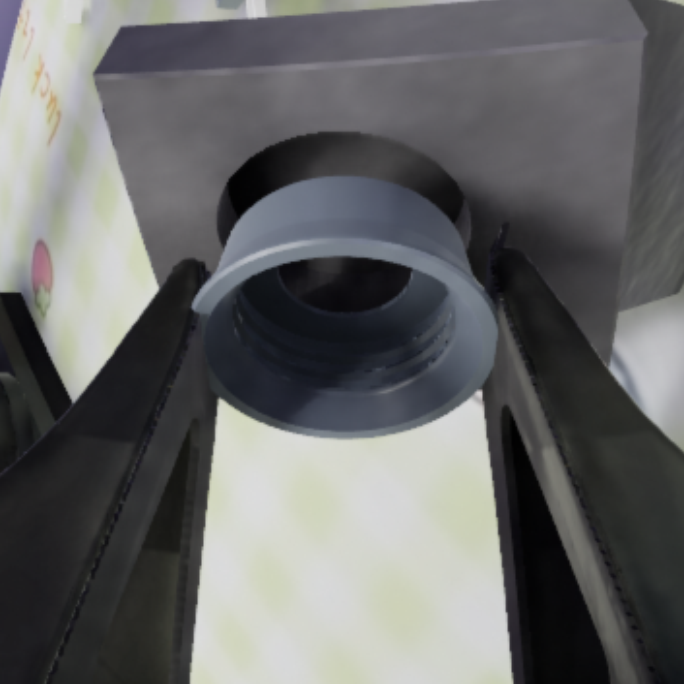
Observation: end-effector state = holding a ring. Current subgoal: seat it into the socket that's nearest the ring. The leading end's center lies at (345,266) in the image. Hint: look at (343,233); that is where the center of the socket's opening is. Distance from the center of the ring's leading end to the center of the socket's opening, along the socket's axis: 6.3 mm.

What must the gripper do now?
It's lined up and straight, so push it straight in.
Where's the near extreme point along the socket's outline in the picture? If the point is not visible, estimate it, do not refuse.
(349,131)
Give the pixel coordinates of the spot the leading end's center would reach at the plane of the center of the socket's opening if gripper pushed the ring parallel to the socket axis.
(346,234)
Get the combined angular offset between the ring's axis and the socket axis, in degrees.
2
